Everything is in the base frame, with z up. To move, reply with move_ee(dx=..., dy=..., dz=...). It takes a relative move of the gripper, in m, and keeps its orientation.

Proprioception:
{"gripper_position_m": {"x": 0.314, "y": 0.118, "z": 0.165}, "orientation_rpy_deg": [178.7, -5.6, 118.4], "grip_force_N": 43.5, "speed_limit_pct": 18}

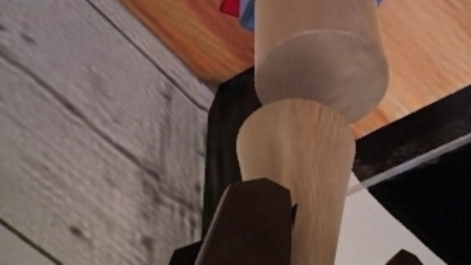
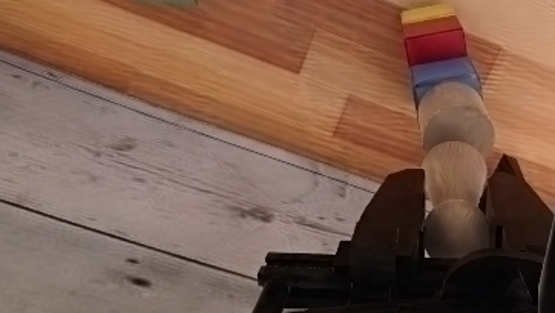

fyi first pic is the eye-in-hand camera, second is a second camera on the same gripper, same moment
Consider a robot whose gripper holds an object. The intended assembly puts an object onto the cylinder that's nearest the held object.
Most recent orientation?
[178.7, -5.6, 118.4]
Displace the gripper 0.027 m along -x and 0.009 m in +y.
move_ee(dx=-0.027, dy=0.009, dz=0.000)
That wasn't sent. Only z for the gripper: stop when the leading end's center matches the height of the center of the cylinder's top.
move_ee(dx=0.000, dy=0.000, dz=-0.016)
